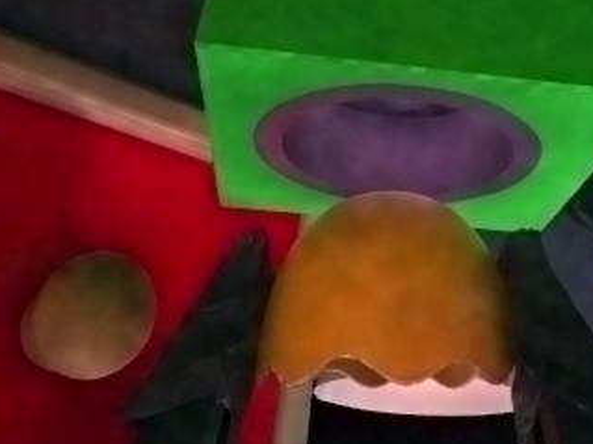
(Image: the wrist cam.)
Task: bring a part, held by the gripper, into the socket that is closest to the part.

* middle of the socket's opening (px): (397, 153)
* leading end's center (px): (392, 194)
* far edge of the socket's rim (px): (394, 195)
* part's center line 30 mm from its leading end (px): (385, 380)
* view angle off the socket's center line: 66°
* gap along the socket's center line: 6.8 mm
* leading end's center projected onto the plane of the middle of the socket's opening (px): (395, 159)
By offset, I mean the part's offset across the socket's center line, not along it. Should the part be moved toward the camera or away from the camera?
toward the camera
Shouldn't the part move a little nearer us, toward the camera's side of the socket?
Yes
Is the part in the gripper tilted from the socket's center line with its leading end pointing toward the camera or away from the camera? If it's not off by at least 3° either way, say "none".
toward
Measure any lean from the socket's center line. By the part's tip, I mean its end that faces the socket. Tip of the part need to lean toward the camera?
No
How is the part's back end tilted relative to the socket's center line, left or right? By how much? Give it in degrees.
right, 1°
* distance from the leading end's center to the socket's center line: 2.8 mm
